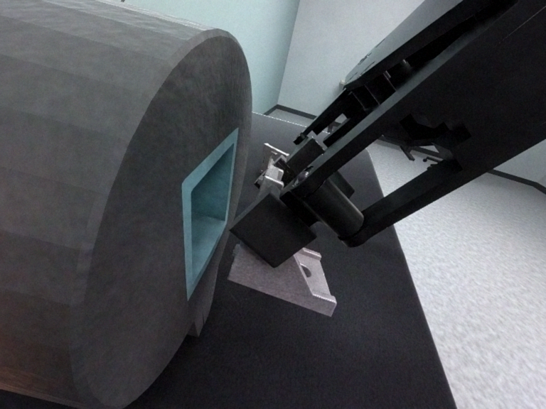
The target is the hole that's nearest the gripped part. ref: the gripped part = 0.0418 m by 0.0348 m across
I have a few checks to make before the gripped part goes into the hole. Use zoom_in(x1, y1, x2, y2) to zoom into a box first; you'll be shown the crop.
zoom_in(120, 60, 410, 350)
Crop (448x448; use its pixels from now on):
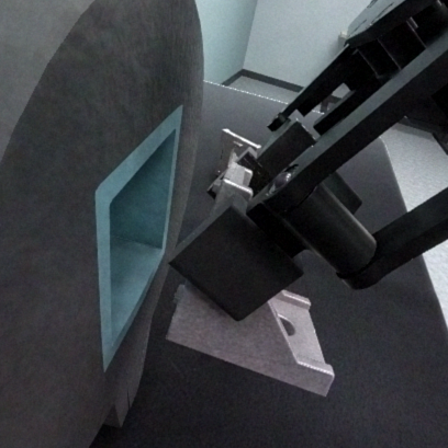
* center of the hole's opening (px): (144, 237)
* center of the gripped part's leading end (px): (193, 241)
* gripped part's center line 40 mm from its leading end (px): (335, 292)
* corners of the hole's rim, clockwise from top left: (176, 126), (161, 253), (111, 353), (109, 202)
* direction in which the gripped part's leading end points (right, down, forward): [-0.94, -0.35, -0.05]
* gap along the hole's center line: 10.8 mm
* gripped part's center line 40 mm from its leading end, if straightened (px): (342, 280)
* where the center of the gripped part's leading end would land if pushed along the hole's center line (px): (153, 230)
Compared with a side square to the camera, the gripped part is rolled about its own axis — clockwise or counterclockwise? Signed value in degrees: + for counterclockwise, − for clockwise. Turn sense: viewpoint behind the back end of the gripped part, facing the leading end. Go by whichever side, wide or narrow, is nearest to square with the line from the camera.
21.4
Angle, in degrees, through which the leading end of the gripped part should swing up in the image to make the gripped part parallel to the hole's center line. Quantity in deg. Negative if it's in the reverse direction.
-5.1
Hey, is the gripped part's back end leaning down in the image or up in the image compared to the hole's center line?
down
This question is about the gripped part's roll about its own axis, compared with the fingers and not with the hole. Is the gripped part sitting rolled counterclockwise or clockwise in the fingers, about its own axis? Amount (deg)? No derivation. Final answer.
clockwise, 8.6°
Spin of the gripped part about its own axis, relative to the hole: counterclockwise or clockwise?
clockwise
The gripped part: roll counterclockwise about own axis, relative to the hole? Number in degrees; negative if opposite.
-19.9
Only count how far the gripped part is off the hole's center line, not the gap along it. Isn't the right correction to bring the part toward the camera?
Yes
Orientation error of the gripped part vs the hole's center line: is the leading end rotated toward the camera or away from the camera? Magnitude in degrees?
toward, 2.8°
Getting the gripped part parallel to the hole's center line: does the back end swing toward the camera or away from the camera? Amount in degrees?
toward, 2.8°
